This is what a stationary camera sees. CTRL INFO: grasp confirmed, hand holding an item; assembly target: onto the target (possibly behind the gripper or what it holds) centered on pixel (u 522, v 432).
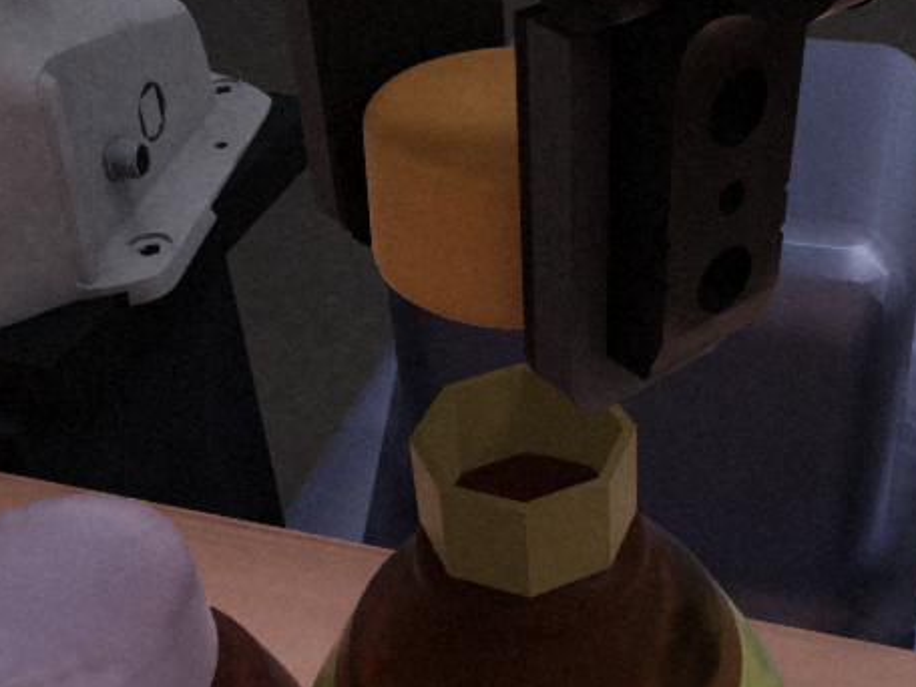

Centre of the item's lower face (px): (524, 249)
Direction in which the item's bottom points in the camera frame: [-0.01, 0.82, 0.57]
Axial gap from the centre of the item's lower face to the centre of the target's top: 23 mm
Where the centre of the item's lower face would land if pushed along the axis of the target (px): (534, 423)

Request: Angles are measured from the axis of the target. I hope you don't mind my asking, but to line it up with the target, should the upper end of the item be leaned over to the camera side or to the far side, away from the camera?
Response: Camera side

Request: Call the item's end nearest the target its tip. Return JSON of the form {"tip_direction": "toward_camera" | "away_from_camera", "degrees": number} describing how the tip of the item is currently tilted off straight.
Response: {"tip_direction": "toward_camera", "degrees": 2}

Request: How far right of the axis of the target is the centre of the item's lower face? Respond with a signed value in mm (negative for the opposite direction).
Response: 1

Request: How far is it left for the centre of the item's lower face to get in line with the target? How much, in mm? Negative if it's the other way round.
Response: 1

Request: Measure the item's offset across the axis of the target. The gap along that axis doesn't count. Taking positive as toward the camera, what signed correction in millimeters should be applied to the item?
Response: +1 mm

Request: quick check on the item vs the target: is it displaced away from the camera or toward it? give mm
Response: away from the camera, 1 mm
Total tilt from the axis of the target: 3°
